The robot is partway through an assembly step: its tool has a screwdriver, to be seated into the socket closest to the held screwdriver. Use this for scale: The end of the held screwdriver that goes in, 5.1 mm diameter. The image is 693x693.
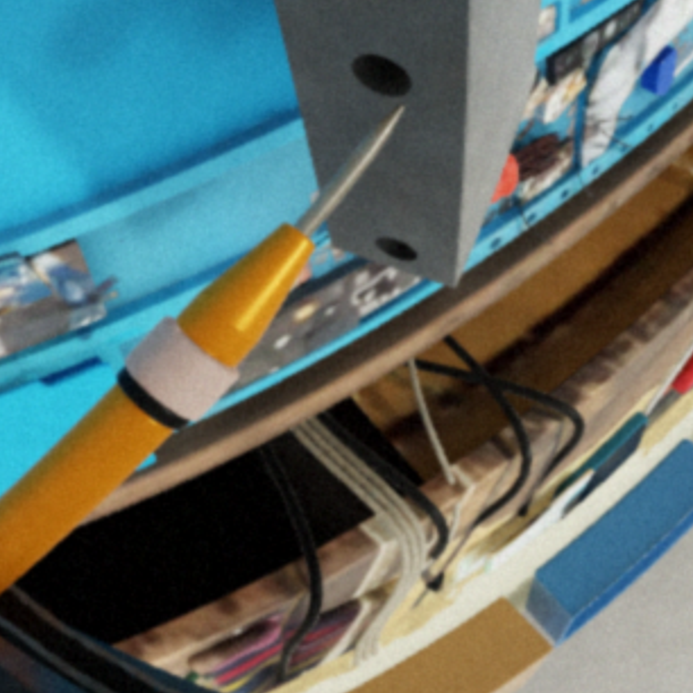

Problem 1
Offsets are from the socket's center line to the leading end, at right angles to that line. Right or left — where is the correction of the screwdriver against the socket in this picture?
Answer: Left

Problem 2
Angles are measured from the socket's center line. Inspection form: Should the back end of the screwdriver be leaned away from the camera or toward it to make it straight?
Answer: The back end should be leaned 17.1° toward the camera.

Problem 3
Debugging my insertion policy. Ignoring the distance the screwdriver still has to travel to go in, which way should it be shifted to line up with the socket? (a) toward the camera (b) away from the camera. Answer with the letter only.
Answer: a

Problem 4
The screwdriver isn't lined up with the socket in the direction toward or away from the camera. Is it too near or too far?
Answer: Too far

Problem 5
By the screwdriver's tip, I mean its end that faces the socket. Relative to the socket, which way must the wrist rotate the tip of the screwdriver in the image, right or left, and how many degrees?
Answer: Left, 10.9 degrees
